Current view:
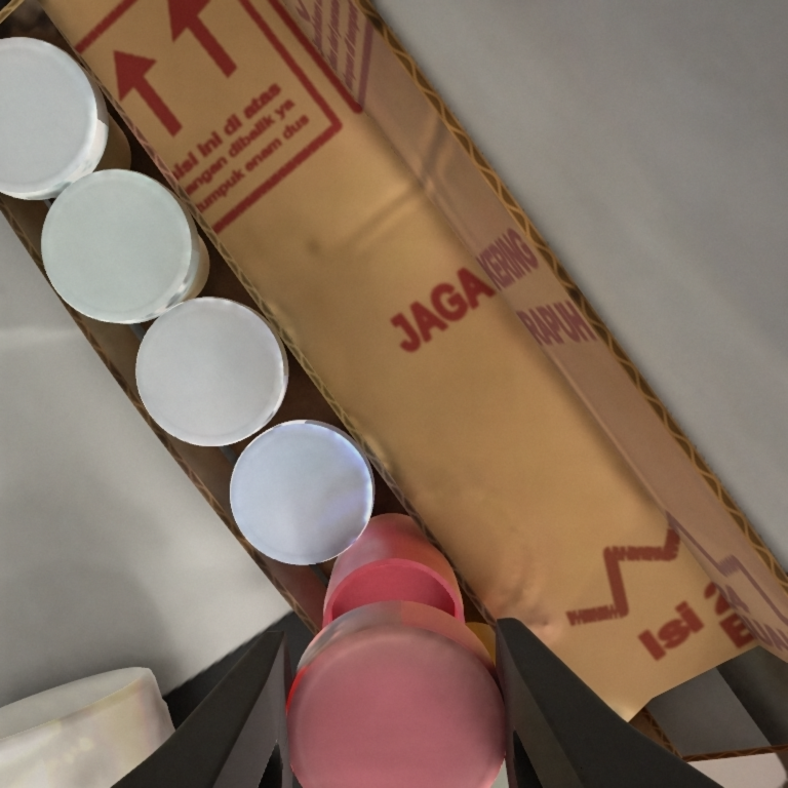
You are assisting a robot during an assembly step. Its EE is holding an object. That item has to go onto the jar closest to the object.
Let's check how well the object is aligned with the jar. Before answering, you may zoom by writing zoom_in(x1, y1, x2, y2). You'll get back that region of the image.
zoom_in(240, 418, 610, 788)
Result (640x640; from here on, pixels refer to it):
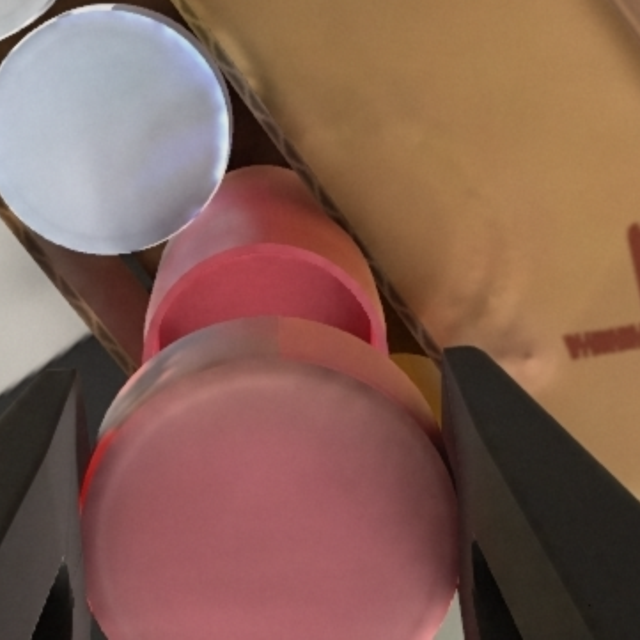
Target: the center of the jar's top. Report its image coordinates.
[265, 365]
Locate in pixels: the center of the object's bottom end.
[269, 489]
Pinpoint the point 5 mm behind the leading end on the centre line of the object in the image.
[270, 519]
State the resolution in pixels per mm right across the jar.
9.9
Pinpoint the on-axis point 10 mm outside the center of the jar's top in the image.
[266, 401]
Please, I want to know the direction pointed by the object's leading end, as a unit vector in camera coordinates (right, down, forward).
[-0.01, -0.11, 0.99]
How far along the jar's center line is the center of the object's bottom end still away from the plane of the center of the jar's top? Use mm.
24 mm
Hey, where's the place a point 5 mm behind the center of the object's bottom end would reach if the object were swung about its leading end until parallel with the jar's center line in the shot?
[270, 516]
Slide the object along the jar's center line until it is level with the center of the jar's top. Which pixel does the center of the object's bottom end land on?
[266, 387]
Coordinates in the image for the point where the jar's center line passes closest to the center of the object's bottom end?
[268, 462]
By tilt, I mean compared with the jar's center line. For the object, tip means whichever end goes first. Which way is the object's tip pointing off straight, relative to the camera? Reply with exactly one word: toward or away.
toward
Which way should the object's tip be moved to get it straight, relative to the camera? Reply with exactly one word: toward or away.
away
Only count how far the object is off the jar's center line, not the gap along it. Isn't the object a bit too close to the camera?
No
